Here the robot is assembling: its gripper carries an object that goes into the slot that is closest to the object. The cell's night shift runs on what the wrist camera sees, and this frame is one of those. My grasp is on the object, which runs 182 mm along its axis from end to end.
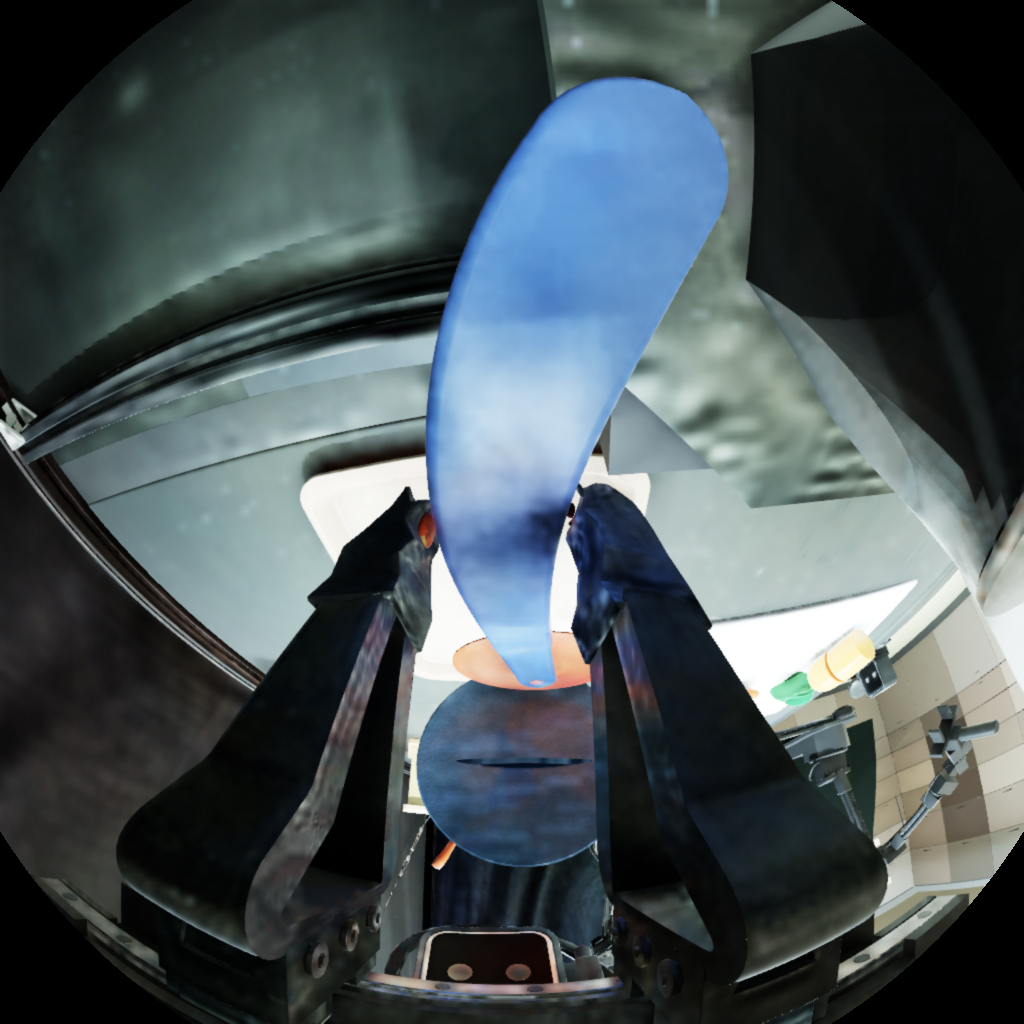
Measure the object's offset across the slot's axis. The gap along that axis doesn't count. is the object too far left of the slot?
no
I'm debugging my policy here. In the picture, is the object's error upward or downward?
Upward
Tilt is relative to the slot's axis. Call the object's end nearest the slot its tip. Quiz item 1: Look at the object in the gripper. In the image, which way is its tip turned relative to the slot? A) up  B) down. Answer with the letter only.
A
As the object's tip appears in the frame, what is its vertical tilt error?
Tip tilted up
